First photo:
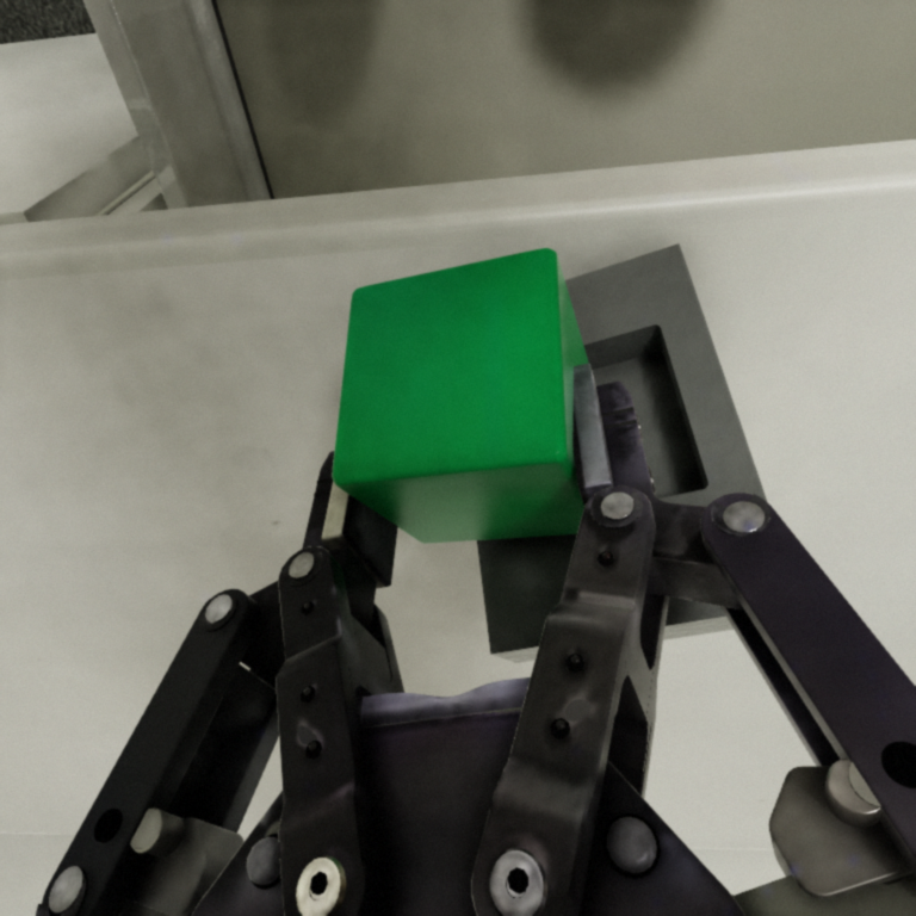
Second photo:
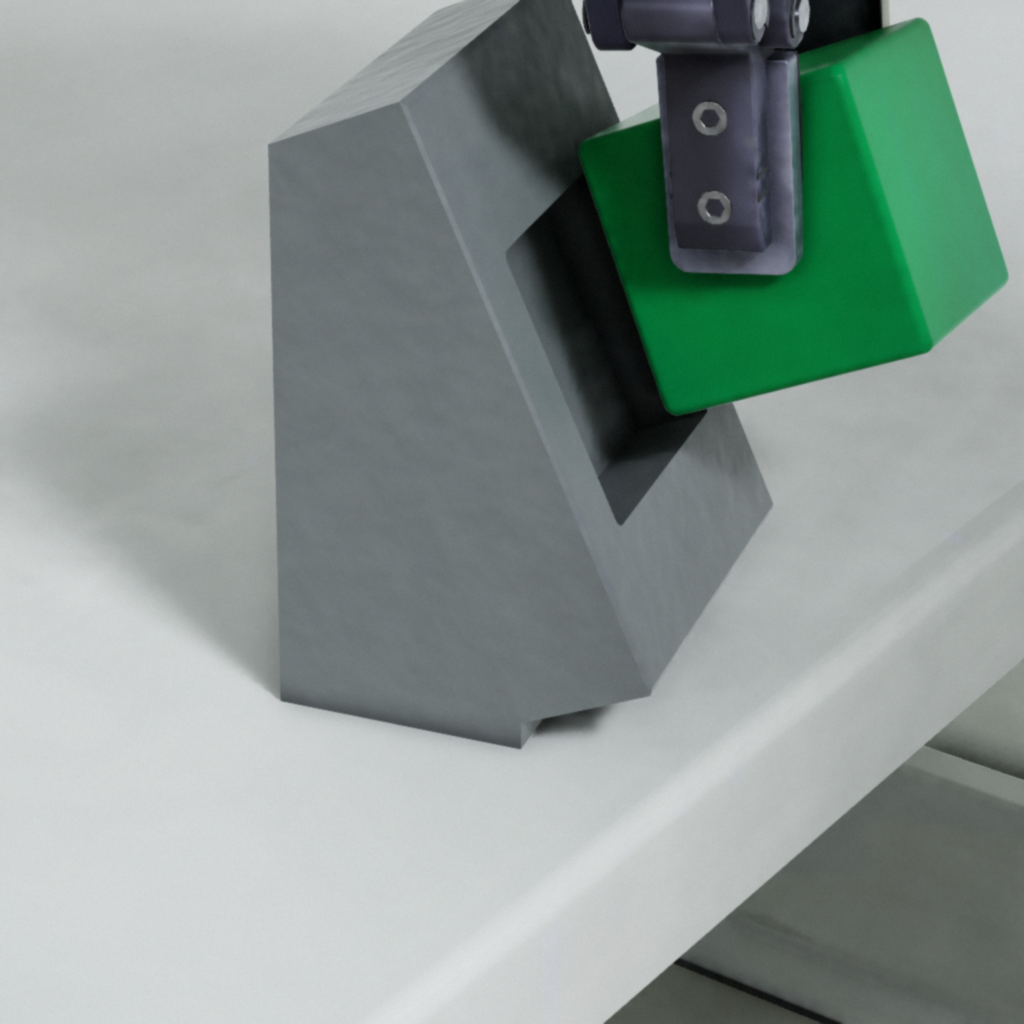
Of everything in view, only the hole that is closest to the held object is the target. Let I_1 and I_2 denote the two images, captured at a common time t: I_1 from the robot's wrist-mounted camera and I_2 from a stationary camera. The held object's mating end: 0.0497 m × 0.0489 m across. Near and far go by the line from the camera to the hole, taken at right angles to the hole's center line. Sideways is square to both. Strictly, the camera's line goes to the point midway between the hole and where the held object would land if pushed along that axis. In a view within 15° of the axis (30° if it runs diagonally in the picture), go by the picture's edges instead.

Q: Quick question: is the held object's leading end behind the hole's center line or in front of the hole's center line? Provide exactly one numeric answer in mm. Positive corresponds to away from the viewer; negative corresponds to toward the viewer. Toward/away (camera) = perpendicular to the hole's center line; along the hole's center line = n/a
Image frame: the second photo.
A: 21.1

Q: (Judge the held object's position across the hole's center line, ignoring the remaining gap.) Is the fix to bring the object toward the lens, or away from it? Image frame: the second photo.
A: Toward the lens, 21.1 mm.

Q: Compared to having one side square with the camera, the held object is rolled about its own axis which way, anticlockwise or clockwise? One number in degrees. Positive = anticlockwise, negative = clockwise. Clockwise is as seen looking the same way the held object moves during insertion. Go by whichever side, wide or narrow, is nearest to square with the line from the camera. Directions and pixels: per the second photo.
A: 7

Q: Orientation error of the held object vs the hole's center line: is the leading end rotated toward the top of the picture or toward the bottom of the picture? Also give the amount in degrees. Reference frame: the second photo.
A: 0°

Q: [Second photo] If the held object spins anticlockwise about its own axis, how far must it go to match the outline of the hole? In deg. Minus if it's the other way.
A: 8

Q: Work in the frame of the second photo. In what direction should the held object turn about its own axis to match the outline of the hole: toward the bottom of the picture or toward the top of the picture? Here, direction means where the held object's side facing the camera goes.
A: Down

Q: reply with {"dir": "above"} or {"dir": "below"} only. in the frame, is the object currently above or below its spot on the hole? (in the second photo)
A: {"dir": "above"}

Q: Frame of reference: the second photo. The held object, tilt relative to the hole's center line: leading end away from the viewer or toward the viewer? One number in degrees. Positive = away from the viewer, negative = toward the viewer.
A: 1

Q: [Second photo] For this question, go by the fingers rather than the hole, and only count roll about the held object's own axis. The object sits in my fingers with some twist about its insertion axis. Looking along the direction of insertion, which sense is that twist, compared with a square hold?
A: Clockwise

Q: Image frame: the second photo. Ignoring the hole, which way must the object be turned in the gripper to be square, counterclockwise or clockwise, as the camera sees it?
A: It must be turned counterclockwise in the gripper.
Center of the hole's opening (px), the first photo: (589, 423)
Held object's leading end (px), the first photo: (506, 453)
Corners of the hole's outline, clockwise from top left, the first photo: (491, 371), (659, 322), (709, 487), (515, 529)
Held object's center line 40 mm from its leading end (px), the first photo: (458, 383)
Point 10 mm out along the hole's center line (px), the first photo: (583, 407)
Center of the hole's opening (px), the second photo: (611, 335)
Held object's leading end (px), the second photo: (671, 251)
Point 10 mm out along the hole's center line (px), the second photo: (663, 321)
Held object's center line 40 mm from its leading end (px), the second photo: (877, 193)
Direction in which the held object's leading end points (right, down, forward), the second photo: [-0.85, 0.21, 0.48]
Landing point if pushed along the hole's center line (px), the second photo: (643, 259)
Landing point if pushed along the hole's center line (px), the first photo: (511, 460)
